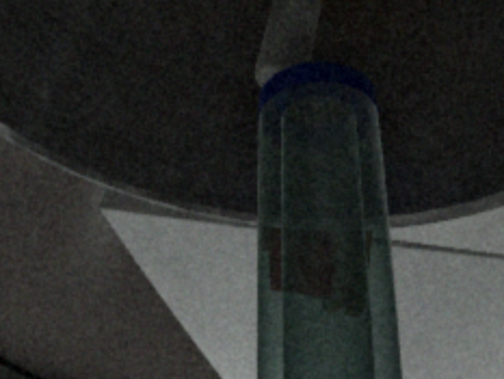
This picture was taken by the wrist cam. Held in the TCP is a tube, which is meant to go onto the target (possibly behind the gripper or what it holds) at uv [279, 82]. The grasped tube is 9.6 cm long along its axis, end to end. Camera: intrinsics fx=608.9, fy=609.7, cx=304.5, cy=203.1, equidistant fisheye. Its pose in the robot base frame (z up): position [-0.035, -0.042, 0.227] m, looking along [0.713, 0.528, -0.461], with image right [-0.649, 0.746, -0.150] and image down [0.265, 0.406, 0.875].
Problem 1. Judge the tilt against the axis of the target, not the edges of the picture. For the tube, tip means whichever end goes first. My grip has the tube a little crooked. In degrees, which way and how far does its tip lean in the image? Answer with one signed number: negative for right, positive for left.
10°
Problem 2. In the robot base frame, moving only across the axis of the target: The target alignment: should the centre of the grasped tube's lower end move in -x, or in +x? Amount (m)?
+x, 0.0057 m
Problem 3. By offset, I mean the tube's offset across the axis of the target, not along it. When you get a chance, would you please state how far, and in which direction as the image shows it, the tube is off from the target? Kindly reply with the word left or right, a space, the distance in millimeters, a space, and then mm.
right 9.9 mm
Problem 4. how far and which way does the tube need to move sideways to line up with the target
9.9 mm left
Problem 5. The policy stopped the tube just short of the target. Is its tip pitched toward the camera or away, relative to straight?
Its tip is pitched away from the camera.
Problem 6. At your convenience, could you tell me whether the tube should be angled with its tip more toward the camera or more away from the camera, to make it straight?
Toward
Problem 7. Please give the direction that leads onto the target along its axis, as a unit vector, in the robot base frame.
[0.00, 0.00, -1.00]
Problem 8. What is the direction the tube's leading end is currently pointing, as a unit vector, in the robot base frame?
[0.12, -0.13, -0.98]
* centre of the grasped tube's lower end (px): (317, 99)
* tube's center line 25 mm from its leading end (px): (321, 190)
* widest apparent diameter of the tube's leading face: 117 px
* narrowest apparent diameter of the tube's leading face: 72 px
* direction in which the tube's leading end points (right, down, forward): [-0.02, -0.88, 0.47]
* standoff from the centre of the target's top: 0.0030 m
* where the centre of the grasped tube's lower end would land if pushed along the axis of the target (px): (319, 89)
